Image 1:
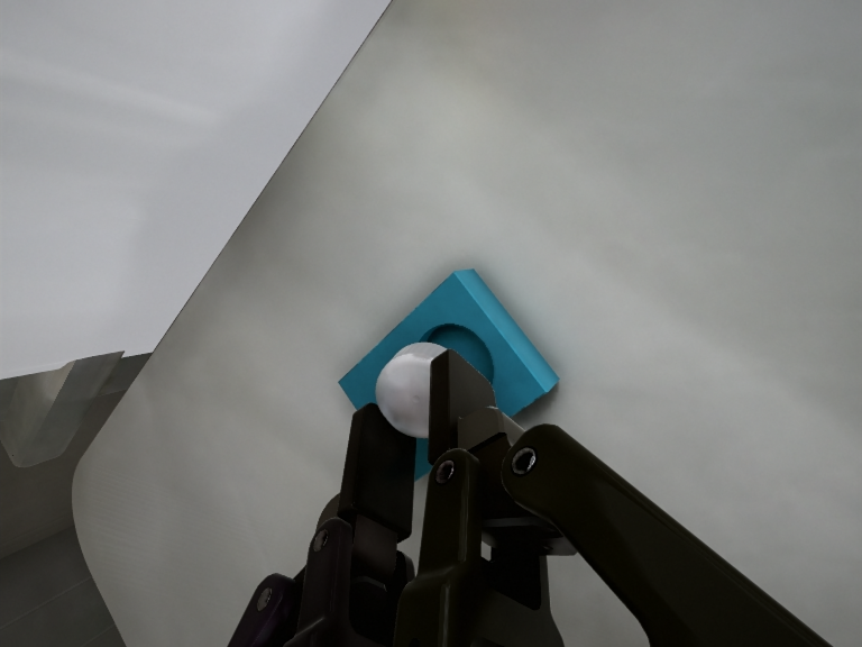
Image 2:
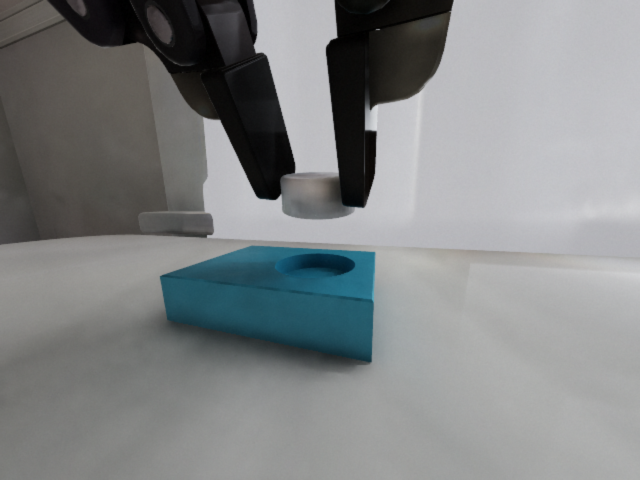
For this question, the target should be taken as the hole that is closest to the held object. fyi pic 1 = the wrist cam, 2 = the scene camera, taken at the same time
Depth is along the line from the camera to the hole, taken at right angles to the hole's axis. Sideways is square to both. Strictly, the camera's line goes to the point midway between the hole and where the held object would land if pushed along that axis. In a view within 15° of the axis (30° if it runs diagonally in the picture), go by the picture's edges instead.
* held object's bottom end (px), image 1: (427, 382)
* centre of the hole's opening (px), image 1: (451, 367)
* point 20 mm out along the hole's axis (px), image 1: (425, 381)
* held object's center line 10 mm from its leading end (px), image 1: (418, 396)
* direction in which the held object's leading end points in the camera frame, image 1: [0.28, -0.28, 0.92]
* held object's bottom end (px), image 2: (318, 208)
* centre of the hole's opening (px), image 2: (315, 263)
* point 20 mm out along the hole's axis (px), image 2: (314, 215)
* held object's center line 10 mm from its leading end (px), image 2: (318, 181)
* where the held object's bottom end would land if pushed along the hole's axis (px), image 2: (319, 264)
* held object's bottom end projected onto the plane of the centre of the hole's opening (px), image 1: (457, 366)

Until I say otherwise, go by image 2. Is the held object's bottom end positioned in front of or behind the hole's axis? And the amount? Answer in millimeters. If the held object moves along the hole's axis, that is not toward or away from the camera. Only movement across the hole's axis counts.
1.7 mm in front

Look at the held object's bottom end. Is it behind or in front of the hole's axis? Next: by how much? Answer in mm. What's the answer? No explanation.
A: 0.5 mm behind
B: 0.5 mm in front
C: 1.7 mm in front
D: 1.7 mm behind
C

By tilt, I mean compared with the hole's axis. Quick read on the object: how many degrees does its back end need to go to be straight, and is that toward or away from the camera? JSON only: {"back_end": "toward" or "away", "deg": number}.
{"back_end": "away", "deg": 14}

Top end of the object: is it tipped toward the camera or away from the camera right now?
toward

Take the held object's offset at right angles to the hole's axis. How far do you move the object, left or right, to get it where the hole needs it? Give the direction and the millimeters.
1.7 mm left

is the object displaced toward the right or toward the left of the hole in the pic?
toward the right

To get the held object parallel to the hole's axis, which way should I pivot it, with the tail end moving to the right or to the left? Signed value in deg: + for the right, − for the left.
0

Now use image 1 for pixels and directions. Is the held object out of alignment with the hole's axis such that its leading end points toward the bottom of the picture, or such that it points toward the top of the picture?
up

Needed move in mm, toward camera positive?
-2.3 mm
